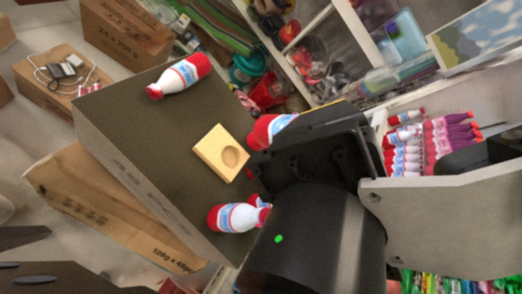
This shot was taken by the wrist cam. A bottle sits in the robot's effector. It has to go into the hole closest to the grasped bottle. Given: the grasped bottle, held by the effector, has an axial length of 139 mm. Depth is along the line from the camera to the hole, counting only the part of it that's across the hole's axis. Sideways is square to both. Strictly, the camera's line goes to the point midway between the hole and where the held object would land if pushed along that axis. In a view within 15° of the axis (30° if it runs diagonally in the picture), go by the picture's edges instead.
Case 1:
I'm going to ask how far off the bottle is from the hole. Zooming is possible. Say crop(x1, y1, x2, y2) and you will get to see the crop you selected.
crop(180, 70, 300, 190)
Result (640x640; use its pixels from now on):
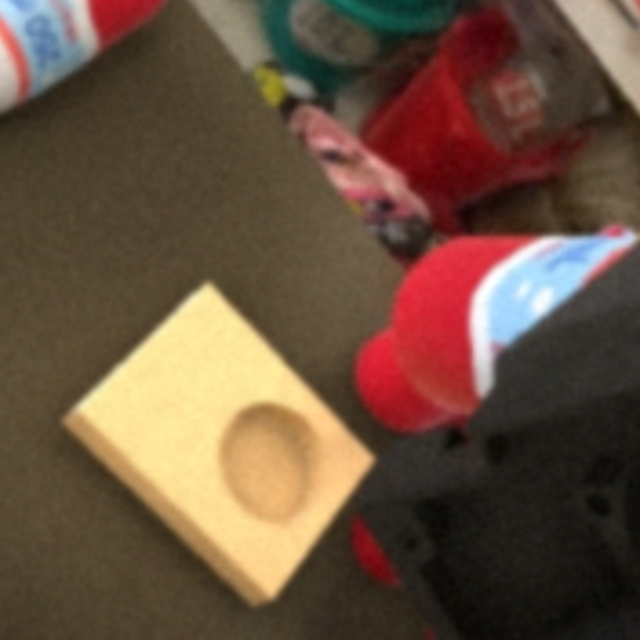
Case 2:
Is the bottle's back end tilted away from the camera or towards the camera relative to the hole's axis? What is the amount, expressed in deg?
Towards, 21 deg
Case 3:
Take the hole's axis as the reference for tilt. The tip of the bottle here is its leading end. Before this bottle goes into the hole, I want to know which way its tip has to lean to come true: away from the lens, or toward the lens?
Toward the lens
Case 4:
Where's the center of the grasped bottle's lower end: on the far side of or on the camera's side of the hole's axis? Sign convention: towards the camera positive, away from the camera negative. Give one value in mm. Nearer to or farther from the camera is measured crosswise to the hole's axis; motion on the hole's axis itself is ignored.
+20
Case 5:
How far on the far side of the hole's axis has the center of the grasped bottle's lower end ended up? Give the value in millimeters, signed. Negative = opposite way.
-20
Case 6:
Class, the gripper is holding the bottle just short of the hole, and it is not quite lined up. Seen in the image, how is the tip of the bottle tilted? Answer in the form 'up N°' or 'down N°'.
up 18°
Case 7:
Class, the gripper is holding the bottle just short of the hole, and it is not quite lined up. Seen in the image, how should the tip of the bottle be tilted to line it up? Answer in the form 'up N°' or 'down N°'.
down 18°
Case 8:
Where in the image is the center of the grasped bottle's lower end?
[463, 323]
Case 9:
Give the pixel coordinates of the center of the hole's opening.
[274, 462]
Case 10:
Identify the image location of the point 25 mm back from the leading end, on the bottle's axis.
[511, 330]
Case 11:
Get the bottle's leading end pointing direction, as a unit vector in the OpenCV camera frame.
[-0.45, -0.14, 0.88]
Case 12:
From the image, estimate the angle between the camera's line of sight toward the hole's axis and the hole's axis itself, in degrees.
33 deg
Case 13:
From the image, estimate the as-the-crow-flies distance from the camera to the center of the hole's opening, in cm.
41.7 cm
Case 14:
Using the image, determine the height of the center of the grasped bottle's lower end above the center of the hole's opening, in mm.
143 mm
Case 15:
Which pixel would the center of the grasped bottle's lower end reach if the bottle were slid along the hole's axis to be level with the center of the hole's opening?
[218, 456]
